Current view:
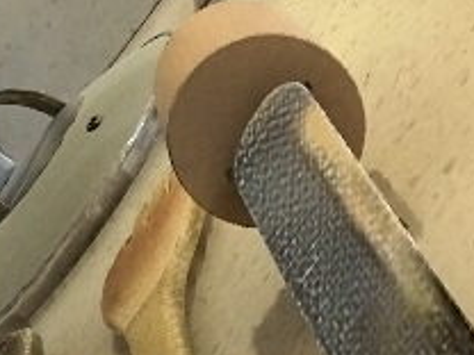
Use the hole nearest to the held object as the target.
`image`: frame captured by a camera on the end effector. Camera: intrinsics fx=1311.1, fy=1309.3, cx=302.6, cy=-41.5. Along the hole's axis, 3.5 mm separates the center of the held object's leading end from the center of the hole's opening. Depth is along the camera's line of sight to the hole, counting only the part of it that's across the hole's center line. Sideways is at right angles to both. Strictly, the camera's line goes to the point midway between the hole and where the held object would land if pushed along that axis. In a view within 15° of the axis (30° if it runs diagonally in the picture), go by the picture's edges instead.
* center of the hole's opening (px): (268, 131)
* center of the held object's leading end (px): (255, 114)
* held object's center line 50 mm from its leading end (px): (342, 251)
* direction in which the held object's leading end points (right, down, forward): [-0.34, -0.39, 0.85]
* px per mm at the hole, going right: 4.6
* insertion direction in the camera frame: [-0.17, -0.12, 0.98]
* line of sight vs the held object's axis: 36°
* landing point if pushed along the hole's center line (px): (253, 110)
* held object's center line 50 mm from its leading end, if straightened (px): (294, 182)
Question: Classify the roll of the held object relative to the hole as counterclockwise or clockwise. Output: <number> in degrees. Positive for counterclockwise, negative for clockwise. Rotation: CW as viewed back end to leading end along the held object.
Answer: 13
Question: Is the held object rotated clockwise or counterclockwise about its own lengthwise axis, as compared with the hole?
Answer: counterclockwise
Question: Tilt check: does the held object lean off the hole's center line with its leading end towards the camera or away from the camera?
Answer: towards
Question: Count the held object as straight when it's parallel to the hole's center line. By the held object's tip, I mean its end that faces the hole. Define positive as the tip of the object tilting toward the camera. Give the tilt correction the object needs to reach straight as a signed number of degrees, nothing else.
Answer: -20
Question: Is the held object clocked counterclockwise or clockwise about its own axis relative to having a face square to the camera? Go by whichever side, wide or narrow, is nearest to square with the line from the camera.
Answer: counterclockwise
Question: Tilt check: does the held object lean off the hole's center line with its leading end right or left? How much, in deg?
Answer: left, 1°
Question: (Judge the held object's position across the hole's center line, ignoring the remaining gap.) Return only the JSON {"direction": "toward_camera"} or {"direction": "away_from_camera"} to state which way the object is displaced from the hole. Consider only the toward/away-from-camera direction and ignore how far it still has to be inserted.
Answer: {"direction": "toward_camera"}
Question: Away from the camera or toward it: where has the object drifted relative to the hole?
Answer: Toward it
